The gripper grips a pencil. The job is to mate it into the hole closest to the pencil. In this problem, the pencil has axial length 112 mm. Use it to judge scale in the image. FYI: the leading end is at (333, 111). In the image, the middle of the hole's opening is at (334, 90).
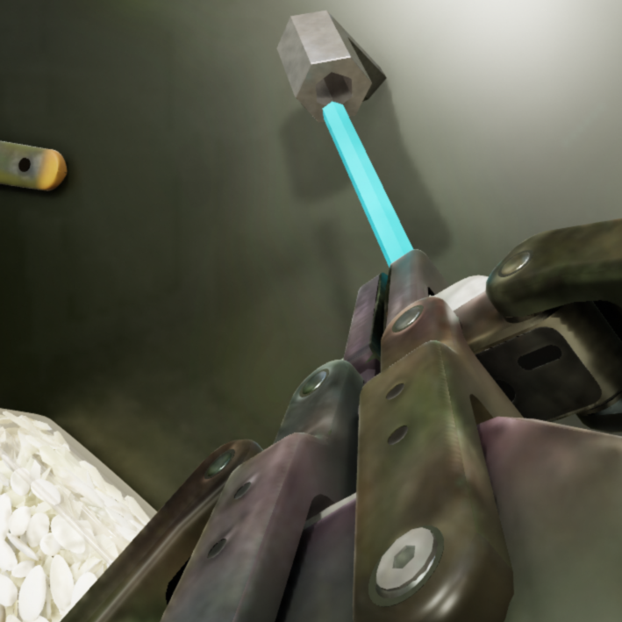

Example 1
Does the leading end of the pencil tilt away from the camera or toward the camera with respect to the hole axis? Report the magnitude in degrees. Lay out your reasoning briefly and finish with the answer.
If it were straight, the pencil would be seen about 34° from end-on
It's seen about 33° from end-on
Its tail end leans 34 - 33 = 1° toward the camera, so its leading end points away from the camera
Final answer: Away, 1 degree
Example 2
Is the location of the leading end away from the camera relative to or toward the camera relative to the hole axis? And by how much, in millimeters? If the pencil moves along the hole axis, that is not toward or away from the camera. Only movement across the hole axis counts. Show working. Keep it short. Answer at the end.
Leading end at (333, 111), hole at (334, 90)
Gap along the axis ≈ 17.8 mm
Pushed straight in, it lands at (320, 83)
Its miss has a component of 12.4 px toward the camera
Scale that way ≈ 2.68 px/mm
Offset = 12.4 / 2.68 = 4.6 mm
Final answer: Toward, 4.6 mm
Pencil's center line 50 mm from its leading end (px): (375, 211)
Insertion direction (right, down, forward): [-0.29, -0.61, 0.73]
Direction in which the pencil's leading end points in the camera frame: [-0.28, -0.61, 0.74]
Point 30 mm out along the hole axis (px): (357, 141)
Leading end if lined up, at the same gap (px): (347, 119)
